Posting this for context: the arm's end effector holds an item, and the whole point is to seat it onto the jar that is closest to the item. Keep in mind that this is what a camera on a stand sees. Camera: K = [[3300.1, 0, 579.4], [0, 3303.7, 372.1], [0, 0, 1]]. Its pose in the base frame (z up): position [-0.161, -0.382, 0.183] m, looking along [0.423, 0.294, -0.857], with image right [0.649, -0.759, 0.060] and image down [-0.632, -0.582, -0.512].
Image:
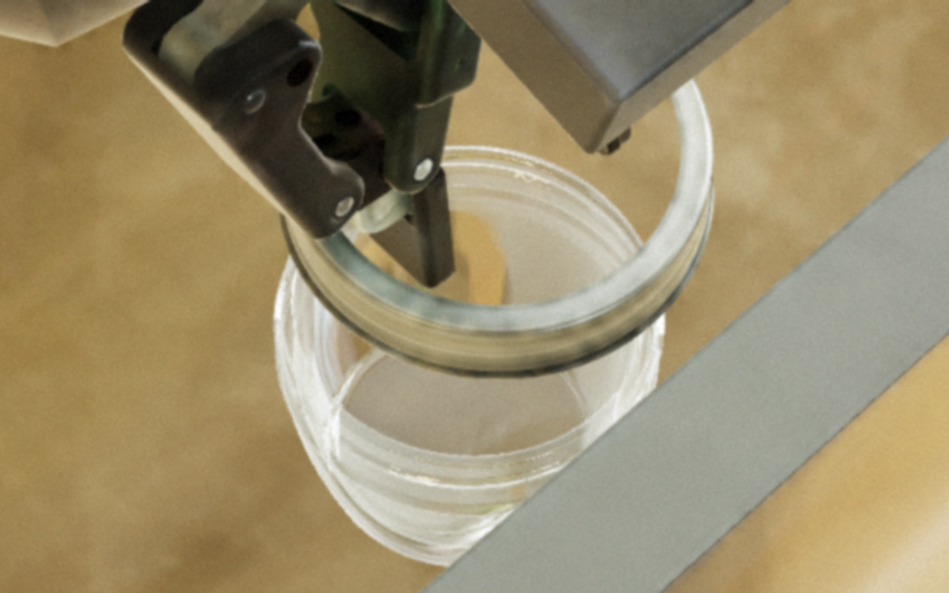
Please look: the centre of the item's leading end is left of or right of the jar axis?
Right
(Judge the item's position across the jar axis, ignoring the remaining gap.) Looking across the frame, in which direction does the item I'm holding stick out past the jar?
To the right.
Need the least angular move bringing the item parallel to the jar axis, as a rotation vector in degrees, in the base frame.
[-1, 3, 0]
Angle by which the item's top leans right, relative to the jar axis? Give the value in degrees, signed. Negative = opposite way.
-1
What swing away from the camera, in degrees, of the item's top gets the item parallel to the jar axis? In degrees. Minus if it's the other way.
3
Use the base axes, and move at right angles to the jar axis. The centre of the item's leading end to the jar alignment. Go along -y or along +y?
+y
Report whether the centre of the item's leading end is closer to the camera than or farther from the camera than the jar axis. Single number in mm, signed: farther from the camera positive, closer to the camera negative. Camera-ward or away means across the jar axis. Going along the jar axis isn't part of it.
-8.5
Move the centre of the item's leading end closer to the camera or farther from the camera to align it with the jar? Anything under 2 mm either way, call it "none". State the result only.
Farther
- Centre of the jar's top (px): x=470, y=300
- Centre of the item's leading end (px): x=495, y=188
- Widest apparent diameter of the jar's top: 378 px
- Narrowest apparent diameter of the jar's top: 319 px
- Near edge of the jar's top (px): x=459, y=467
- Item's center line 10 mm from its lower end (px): x=496, y=162
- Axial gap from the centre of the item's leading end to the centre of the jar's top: 56.9 mm
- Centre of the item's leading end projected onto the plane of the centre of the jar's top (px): x=485, y=335
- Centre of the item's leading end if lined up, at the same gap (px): x=479, y=152
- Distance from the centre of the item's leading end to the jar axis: 9.3 mm
